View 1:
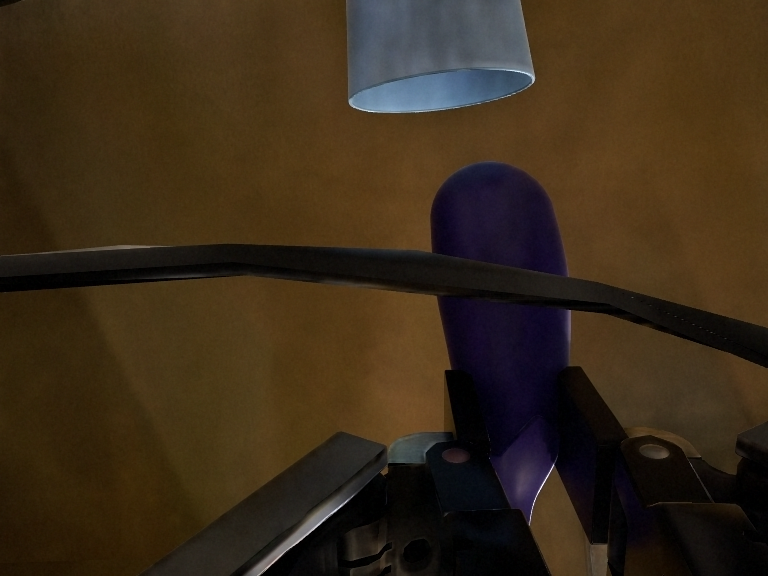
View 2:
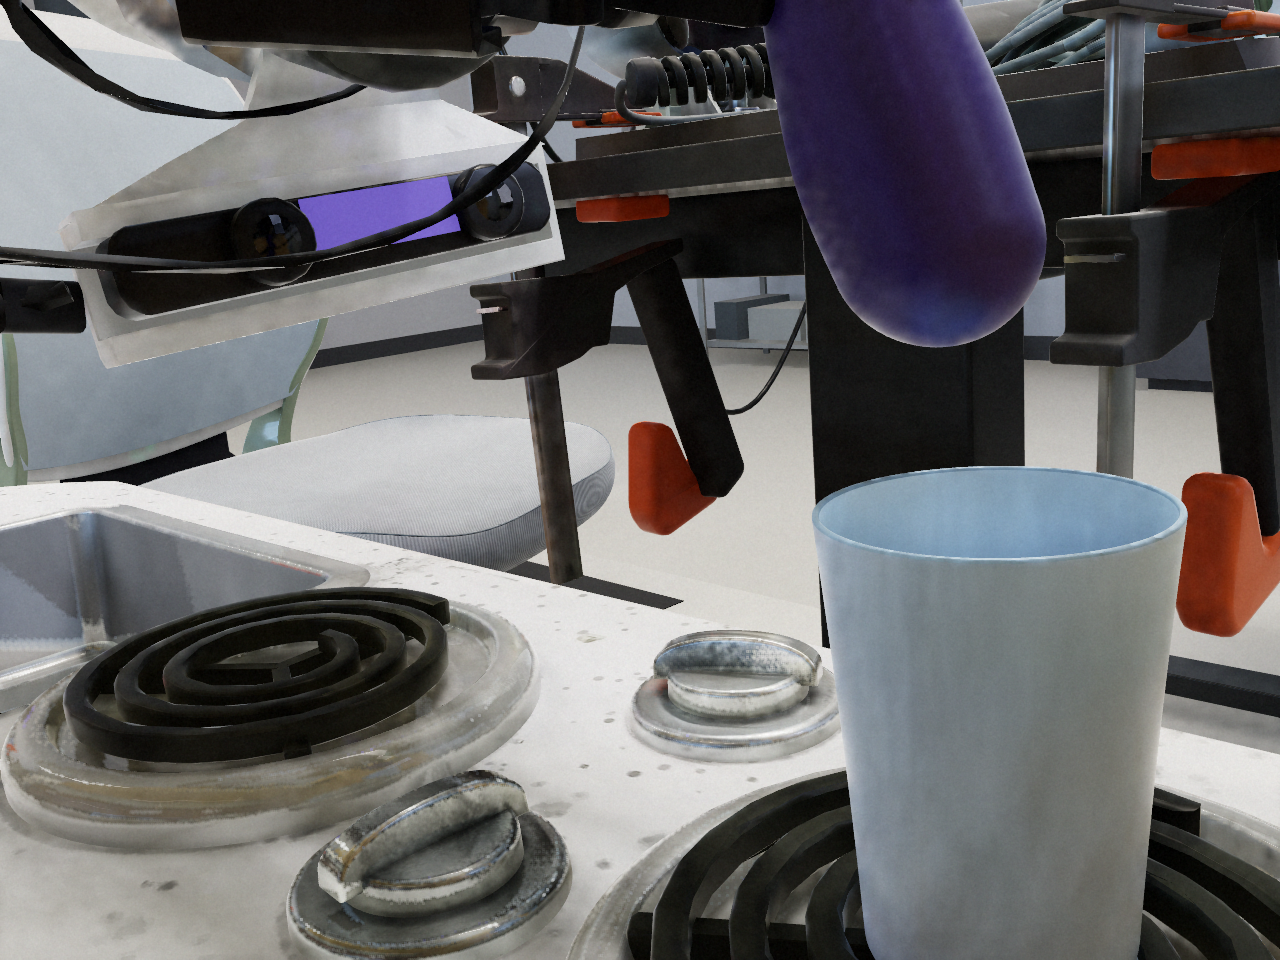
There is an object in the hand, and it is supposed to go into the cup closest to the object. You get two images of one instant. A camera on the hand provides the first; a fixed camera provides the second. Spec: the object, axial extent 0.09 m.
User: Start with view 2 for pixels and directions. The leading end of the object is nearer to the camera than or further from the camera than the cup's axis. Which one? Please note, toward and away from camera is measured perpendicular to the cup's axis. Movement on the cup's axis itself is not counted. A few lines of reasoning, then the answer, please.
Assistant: View 2: leading end at (971,341), cup at (991,506)
View 1: leading end at (483,167), cup at (441,93)
Let g be the gap along the axis, d the offset away from view 2's camera, and s the offset to the right in view 2
s ≈ -2.3 mm
In view 2 it looks 23.4 mm out along the axis: 0.96 g + 0.26 d = 23.4
In view 1 it looks 8.7 mm across the axis (right is positive): 0.85 d + 0.53 s = 8.7
Solving: g = 21.2 mm, d = 11.7 mm
Final answer: Further
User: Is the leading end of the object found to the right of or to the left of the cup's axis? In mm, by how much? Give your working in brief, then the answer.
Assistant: Leading end at (971,341), cup at (991,506)
Gap along the axis ≈ 21.0 mm
Pushed straight in, it lands at (973,485)
Its miss has a component of 17.1 px to the left
Scale that way ≈ 7.41 px/mm
Offset = 17.1 / 7.41 = 2.3 mm
Final answer: Left, 2.3 mm
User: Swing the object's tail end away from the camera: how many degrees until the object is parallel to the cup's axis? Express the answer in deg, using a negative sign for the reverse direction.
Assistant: -12
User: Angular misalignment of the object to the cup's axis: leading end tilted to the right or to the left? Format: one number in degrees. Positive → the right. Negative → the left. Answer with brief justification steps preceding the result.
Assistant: Leading end at (971,341)
30 mm back along its center line: (905,142)
If it were straight, that would be at (968,120)
The difference has a component of 64.7 px to the left
At about 7.44 px/mm, that's 64.7 / 7.44 = 8.7 mm
Its tail end leans asin(8.7 / 30) = 17° that way, so its leading end points to the right
Final answer: 17
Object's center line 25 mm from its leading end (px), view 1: (495,260)
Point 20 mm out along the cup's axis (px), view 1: (448,170)
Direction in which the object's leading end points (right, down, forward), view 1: [-0.08, -0.95, 0.30]
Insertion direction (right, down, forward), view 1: [-0.11, -0.99, -0.05]
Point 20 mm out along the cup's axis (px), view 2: (989,360)
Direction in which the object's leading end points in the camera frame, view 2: [0.30, 0.95, -0.05]
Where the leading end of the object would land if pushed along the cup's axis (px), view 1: (475,82)
